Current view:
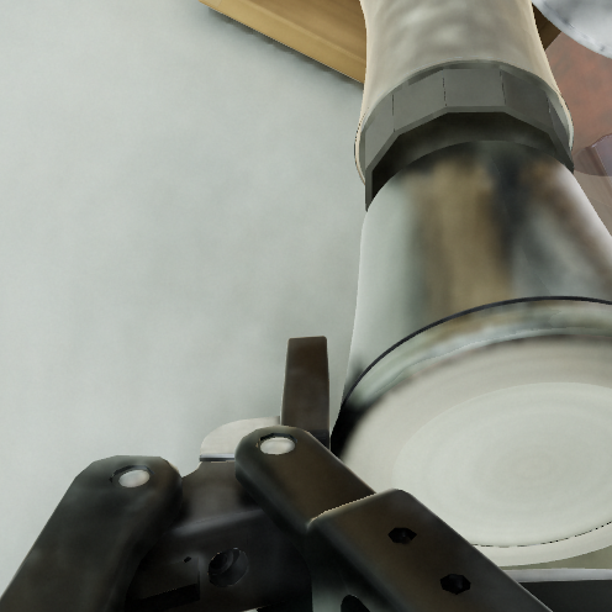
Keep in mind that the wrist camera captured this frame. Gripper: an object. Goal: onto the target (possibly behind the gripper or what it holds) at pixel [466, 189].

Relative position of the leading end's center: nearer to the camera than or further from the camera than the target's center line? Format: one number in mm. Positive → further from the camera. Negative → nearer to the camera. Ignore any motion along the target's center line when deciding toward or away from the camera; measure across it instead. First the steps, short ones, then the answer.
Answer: Leading end at [472, 234], target at [466, 189]
Gap along the axis ≈ 5.5 mm
Pushed straight on, it lands at [470, 216]
Its miss has a component of 27.9 px further from the camera
Scale that way ≈ 3.41 px/mm
Offset = 27.9 / 3.41 = 8.2 mm
Answer: 8.2

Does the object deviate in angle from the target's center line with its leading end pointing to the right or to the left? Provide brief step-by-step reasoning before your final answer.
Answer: Leading end at [472, 234]
50 mm back along its center line: [516, 418]
If it were straight, that would be at [495, 435]
The difference has a component of 22.9 px to the right
At about 5.85 px/mm, that's 22.9 / 5.85 = 3.9 mm
Its rear end leans asin(3.9 / 50) = 4° that way, so its leading end points to the left
Answer: left

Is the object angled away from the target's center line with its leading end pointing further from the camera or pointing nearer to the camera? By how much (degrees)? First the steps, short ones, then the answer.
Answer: Leading end at [472, 234]
50 mm back along its center line: [516, 418]
If it were straight, that would be at [495, 435]
The difference has a component of 13.2 px nearer to the camera
At about 3.1 px/mm, that's 13.2 / 3.1 = 4.3 mm
Its rear end leans asin(4.3 / 50) = 5° that way, so its leading end points further from the camera
Answer: further, 5°

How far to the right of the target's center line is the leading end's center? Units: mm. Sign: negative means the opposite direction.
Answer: 0.2
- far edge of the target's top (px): [474, 260]
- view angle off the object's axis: 41°
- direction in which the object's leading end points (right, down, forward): [-0.02, -0.69, 0.72]
